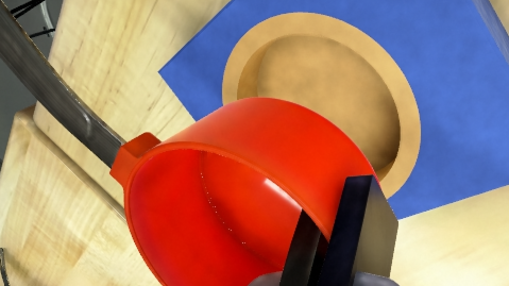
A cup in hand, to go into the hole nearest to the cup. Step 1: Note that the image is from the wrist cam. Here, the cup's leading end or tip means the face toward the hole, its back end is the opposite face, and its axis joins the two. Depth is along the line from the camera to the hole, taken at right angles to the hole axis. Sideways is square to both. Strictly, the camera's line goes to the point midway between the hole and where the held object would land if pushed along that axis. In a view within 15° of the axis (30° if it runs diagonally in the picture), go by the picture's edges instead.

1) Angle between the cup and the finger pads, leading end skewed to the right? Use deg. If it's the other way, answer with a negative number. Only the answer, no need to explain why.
3

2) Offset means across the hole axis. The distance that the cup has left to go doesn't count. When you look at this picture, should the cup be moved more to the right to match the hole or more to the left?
left

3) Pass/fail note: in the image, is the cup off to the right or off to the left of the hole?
Off to the right

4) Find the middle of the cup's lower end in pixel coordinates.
(286, 193)

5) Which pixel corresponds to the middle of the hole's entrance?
(312, 123)

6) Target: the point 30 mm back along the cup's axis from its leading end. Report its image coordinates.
(237, 250)

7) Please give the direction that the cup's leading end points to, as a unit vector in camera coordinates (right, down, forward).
[0.43, -0.49, 0.76]

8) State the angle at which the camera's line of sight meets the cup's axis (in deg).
45 deg

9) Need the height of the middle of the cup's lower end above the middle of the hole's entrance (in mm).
41.2 mm

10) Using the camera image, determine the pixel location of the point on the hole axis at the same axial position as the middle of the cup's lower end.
(260, 175)

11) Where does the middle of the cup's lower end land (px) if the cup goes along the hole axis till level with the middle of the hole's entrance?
(334, 137)
